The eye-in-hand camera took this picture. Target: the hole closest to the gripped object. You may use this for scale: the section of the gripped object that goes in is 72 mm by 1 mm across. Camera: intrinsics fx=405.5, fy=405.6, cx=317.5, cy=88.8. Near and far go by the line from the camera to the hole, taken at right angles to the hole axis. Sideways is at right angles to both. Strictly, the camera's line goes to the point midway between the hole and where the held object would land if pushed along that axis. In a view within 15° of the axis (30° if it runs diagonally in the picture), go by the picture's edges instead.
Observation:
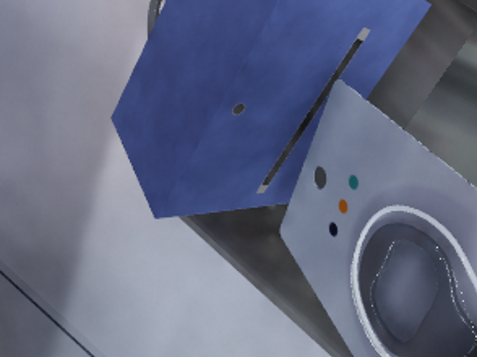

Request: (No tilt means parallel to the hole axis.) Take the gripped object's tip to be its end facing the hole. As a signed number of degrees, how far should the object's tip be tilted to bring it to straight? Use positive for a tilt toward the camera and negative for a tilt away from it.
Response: +12.5°
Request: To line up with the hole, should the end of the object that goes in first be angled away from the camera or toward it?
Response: toward
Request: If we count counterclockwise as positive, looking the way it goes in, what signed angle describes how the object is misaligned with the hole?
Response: 10.1°
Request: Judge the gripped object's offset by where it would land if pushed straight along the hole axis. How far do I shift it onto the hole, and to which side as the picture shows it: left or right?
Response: 12 mm to the right
